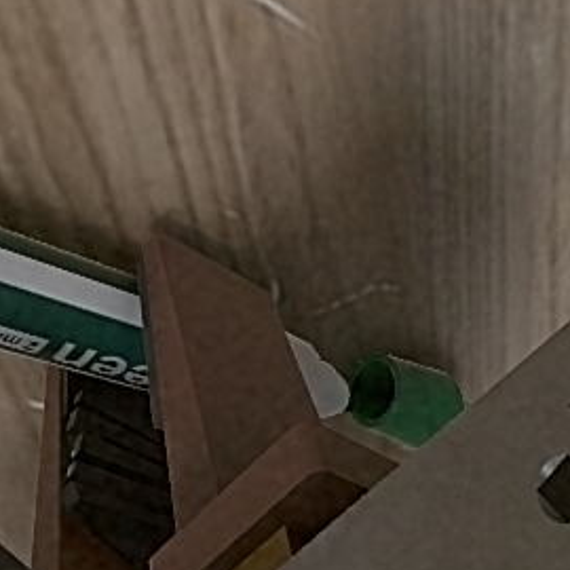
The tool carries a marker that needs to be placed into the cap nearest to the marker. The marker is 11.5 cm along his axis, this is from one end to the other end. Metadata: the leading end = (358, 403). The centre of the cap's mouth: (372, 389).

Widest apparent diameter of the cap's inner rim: 60 px
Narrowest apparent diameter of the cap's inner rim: 42 px
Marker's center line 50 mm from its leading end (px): (183, 347)
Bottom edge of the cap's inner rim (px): (364, 418)
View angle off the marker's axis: 40 degrees
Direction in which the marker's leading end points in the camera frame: [0.74, 0.40, 0.55]
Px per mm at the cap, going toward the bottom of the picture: 4.8
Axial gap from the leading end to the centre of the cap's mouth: 1.3 mm
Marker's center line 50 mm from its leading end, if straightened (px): (170, 337)
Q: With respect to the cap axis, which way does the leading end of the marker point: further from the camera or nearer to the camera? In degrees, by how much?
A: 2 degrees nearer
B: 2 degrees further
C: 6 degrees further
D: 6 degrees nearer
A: C
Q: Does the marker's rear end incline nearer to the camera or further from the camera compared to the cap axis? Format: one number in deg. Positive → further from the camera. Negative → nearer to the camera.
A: -6
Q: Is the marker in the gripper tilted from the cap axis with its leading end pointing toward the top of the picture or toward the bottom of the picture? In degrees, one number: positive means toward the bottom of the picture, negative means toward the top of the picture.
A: -1
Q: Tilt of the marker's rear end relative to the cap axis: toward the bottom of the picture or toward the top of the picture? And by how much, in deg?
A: Down, 1 degree
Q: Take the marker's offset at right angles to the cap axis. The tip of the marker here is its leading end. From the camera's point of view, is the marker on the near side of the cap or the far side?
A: The far side.
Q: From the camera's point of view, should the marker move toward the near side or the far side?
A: Toward the near side.
